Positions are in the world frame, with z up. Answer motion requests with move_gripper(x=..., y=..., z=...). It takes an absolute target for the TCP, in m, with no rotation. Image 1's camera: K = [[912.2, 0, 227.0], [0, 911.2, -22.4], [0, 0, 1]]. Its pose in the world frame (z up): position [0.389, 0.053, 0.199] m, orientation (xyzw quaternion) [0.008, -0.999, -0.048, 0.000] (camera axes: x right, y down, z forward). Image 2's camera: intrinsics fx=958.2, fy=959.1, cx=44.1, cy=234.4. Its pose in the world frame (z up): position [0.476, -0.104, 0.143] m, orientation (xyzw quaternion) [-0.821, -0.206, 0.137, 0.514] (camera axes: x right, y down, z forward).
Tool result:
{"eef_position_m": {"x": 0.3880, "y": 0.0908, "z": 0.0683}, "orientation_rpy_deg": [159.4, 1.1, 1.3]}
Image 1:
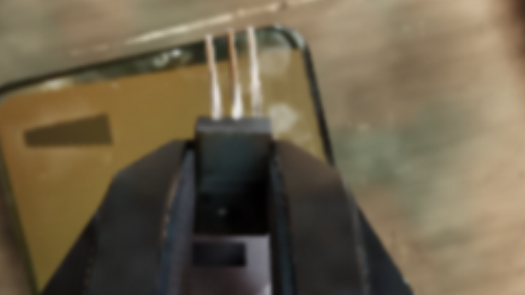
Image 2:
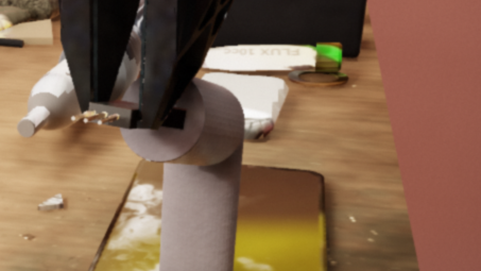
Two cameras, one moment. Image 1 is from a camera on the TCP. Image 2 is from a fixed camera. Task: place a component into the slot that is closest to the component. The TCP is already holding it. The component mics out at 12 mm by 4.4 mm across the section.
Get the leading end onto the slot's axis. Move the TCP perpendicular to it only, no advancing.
move_gripper(x=0.3916, y=0.0909, z=0.0685)
